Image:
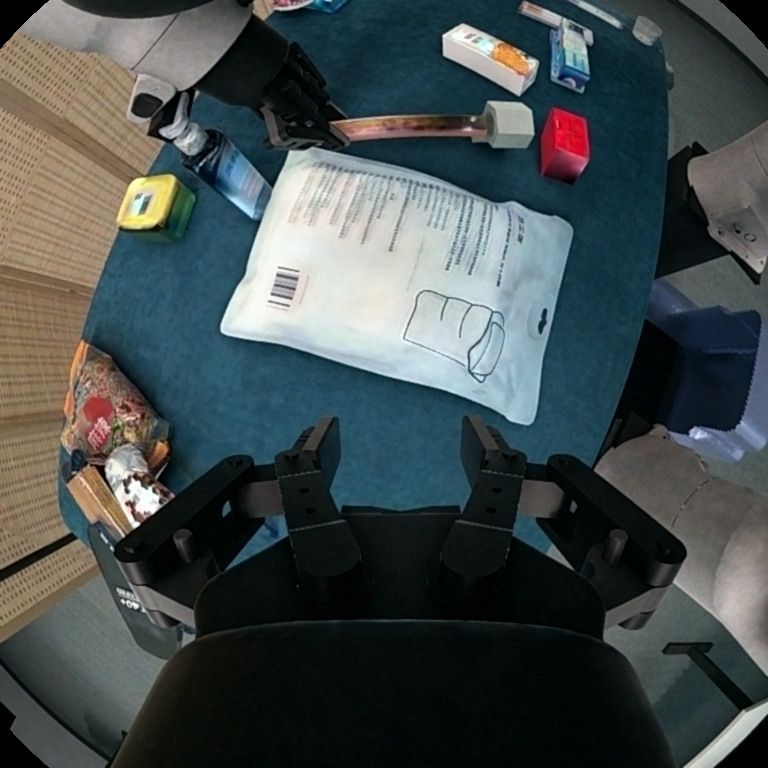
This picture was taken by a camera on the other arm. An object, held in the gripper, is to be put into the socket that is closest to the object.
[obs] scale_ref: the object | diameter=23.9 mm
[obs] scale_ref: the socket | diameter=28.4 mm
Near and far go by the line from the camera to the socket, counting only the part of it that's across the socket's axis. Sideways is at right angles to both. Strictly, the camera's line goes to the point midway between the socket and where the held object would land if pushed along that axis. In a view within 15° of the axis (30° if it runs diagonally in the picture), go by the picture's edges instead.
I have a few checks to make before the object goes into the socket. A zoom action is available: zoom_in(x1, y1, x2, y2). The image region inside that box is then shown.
zoom_in(390, 60, 510, 180)
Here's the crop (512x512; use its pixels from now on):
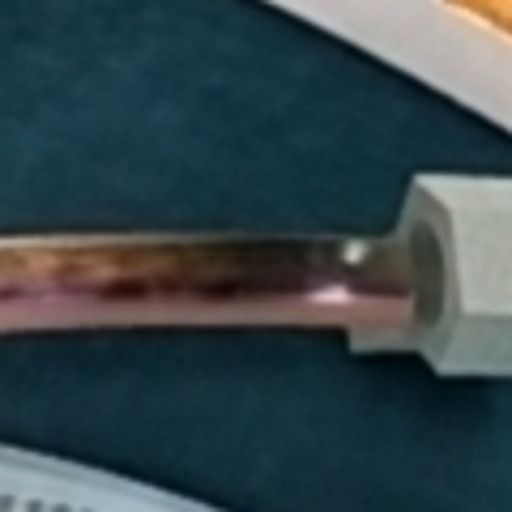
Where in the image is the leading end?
(403, 284)
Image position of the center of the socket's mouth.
(425, 273)
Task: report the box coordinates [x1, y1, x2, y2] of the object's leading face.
[391, 240, 417, 327]
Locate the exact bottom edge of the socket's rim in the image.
(429, 328)
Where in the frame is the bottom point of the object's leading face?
(404, 328)
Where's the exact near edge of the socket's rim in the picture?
(445, 273)
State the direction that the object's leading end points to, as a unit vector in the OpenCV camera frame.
[1.00, -0.07, -0.03]
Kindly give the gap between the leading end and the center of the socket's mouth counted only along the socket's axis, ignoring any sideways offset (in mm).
2.1
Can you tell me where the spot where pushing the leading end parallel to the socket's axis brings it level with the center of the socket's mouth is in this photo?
(411, 284)
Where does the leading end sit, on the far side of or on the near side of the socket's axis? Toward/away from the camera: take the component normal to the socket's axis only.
Far side
